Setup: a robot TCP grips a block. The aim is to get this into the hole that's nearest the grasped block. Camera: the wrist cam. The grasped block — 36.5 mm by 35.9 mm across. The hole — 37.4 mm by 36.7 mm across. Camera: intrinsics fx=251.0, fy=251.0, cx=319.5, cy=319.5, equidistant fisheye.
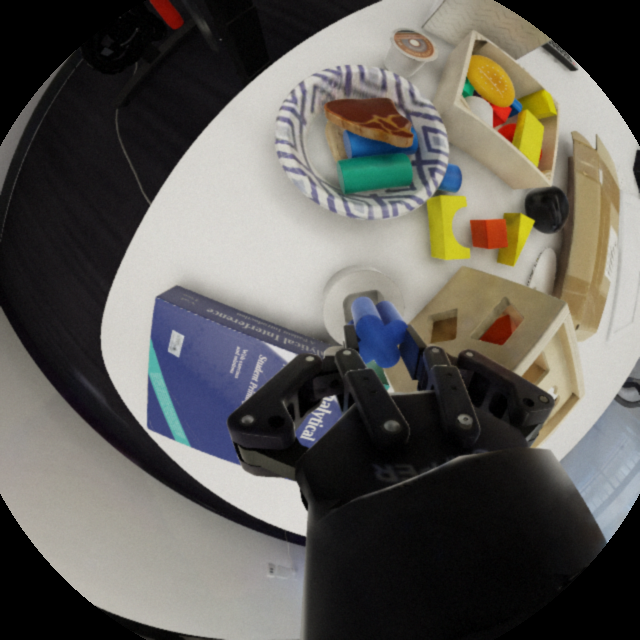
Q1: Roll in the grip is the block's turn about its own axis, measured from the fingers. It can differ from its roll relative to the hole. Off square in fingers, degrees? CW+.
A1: +11.3°
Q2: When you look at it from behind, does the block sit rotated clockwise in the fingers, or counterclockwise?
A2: clockwise
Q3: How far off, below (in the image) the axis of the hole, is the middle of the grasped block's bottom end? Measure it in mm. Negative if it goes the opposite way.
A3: -0.3
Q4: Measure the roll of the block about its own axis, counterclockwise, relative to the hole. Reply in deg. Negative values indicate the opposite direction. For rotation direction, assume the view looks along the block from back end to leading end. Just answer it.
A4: -20.3
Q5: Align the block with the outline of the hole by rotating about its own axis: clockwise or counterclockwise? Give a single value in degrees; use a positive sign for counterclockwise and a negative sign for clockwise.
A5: 20.3
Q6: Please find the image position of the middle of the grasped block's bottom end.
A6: [370, 320]
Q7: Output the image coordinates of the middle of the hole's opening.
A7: [364, 312]
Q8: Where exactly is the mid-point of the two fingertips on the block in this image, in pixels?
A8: [376, 336]
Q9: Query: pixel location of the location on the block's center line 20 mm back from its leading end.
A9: [374, 330]
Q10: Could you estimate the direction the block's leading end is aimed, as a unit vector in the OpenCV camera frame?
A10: [0.04, -0.37, 0.93]
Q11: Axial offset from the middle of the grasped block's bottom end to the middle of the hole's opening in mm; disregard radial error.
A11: 21.1 mm
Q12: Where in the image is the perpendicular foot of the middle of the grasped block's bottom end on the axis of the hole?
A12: [370, 320]
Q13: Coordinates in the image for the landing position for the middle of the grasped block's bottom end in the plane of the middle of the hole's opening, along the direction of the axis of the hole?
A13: [365, 311]
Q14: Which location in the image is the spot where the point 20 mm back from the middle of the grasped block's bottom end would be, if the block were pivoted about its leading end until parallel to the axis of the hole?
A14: [376, 329]
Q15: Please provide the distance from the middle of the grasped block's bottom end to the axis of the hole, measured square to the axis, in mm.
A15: 0.5
